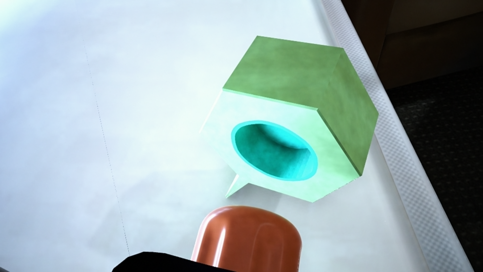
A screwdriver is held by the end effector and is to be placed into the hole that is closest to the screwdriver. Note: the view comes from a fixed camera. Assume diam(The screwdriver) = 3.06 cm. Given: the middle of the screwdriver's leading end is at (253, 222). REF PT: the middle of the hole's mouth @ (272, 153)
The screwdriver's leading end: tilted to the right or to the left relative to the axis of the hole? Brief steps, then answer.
Leading end at (253, 222)
10 mm back along its center line: (247, 254)
If it were straight, that would be at (240, 252)
The difference has a component of 7.7 px to the right
At about 3.52 px/mm, that's 7.7 / 3.52 = 2.2 mm
Its back end leans asin(2.2 / 10) = 13° that way, so its leading end points to the left
=> left

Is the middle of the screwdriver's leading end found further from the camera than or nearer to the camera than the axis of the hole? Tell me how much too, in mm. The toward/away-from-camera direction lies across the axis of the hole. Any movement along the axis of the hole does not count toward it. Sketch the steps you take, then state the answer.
Leading end at (253, 222), hole at (272, 153)
Gap along the axis ≈ 32.2 mm
Pushed straight in, it lands at (288, 142)
Its miss has a component of 15.9 px nearer to the camera
Scale that way ≈ 1.55 px/mm
Offset = 15.9 / 1.55 = 10.3 mm
=> nearer, 10.3 mm

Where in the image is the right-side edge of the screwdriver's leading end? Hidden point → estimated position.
(296, 232)

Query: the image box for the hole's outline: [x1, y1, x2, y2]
[234, 123, 313, 178]
